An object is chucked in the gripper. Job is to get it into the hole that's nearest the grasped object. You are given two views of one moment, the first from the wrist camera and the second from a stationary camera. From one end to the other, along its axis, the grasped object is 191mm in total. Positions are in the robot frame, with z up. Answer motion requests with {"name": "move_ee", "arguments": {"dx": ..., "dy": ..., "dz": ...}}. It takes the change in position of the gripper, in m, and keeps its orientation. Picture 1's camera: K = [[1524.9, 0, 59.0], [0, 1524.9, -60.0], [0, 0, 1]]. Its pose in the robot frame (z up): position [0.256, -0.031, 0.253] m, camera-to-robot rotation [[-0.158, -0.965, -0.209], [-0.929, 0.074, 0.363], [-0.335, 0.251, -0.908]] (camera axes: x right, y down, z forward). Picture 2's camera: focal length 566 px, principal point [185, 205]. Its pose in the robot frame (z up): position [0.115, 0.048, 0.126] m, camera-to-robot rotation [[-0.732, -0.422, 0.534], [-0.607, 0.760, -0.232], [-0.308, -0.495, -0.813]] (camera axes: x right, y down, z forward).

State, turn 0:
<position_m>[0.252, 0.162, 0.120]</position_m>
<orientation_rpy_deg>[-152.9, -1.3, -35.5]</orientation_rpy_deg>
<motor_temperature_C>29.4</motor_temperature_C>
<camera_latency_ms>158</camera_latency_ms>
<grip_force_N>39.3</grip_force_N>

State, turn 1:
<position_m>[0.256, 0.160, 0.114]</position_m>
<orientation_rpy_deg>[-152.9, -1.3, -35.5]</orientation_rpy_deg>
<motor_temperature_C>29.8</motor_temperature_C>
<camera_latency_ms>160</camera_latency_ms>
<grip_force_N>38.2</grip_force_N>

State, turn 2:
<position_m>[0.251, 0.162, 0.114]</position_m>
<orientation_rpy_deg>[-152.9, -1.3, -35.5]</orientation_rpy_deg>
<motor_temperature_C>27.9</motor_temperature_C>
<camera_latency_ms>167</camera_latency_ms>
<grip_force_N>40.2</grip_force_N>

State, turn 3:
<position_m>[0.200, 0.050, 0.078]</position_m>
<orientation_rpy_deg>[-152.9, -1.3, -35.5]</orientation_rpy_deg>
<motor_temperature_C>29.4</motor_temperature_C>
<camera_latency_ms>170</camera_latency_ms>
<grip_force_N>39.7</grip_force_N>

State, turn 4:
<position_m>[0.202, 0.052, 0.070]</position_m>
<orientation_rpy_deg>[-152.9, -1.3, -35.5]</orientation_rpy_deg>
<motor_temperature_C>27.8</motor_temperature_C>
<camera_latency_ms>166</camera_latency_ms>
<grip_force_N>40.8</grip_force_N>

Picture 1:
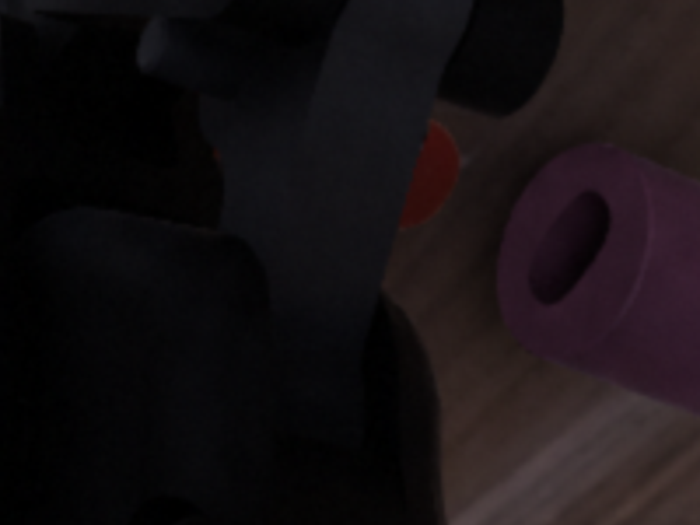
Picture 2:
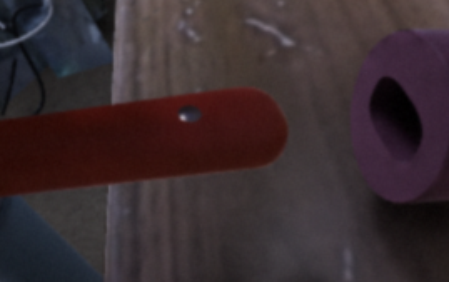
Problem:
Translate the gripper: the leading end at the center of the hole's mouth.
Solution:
{"name": "move_ee", "arguments": {"dx": -0.014, "dy": -0.016, "dz": -0.009}}
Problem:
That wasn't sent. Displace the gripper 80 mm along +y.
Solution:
{"name": "move_ee", "arguments": {"dx": 0.000, "dy": 0.080, "dz": 0.000}}
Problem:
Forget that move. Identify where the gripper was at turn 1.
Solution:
[0.256, 0.160, 0.114]
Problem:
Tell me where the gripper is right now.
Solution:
[0.202, 0.052, 0.070]
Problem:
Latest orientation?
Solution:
[-152.9, -1.3, -35.5]
